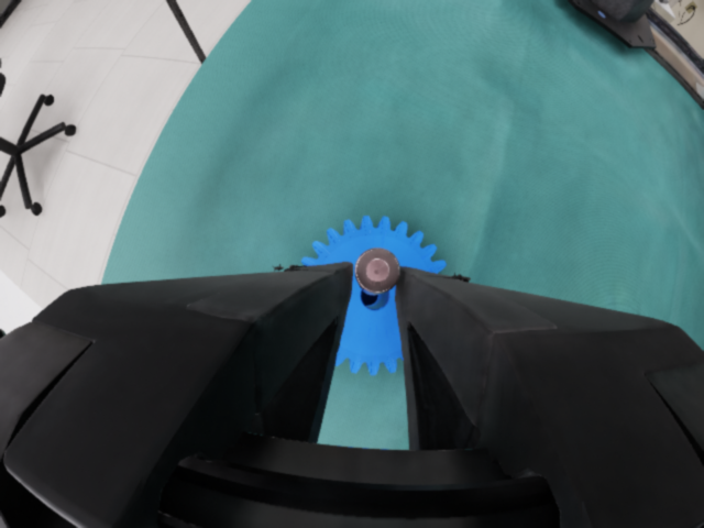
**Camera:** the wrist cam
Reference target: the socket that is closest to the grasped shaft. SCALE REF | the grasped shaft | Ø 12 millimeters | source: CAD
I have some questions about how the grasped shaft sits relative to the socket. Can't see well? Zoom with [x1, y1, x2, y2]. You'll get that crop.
[300, 220, 420, 340]
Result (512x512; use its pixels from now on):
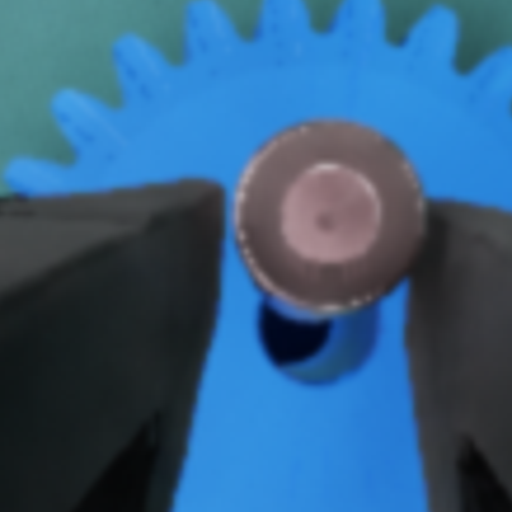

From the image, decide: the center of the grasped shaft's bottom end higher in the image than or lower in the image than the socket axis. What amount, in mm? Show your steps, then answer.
Leading end at (311, 259), socket at (319, 322)
Gap along the axis ≈ 26.6 mm
Pushed straight in, it lands at (287, 267)
Its miss has a component of 55.1 px toward the top of the picture
Scale that way ≈ 8.64 px/mm
Offset = 55.1 / 8.64 = 6.4 mm
=> 6.4 mm higher

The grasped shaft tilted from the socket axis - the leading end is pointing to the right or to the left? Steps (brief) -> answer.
Leading end at (311, 259)
50 mm back along its center line: (330, 215)
If it were straight, that would be at (396, 229)
The difference has a component of 65.8 px to the left
At about 16.36 px/mm, that's 65.8 / 16.36 = 4.0 mm
Its rear end leans asin(4.0 / 50) = 5° that way, so its leading end points to the right
=> right

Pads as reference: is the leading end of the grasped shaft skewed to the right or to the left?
left

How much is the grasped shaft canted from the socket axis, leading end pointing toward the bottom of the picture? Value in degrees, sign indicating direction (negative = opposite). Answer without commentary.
+1

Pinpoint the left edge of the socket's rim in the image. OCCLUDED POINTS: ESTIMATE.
(260, 322)

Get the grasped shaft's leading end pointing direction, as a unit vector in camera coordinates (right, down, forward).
[0.04, 0.10, 0.99]

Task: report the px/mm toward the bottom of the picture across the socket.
8.6
